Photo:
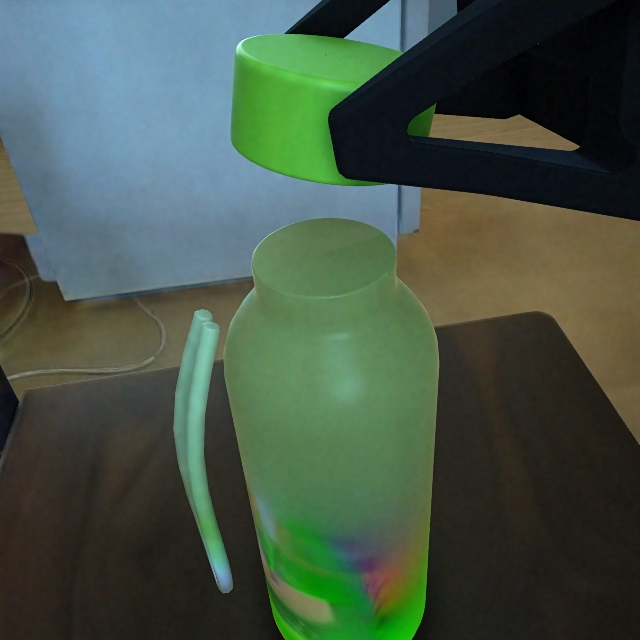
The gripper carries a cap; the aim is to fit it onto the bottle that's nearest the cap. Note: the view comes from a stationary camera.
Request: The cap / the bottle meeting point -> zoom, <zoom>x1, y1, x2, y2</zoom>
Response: <zoom>170, 20, 510, 360</zoom>
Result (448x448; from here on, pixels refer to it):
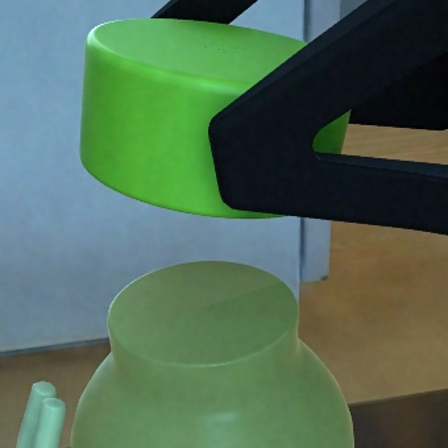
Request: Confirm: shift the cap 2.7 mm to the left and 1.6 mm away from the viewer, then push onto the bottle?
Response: Not yet. Swing the cap's top 11 degrees to the left and 5 degrees toward the viewer, pivoting on its bottom. Then make that move, and guide it straight on.
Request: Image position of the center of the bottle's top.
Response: (202, 307)
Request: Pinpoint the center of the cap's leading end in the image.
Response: (207, 169)
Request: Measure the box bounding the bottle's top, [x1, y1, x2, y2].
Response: [106, 259, 298, 364]
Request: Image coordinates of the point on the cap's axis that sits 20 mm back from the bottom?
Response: (222, 59)
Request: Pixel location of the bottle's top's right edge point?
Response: (298, 301)
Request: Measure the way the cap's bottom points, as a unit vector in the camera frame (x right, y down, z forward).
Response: [-0.13, 0.82, 0.56]
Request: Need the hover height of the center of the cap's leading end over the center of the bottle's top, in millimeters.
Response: 31.9 mm
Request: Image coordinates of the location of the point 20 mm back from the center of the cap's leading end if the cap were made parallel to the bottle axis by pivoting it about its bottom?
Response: (200, 61)
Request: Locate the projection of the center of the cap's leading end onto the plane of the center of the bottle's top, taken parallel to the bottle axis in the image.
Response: (214, 310)
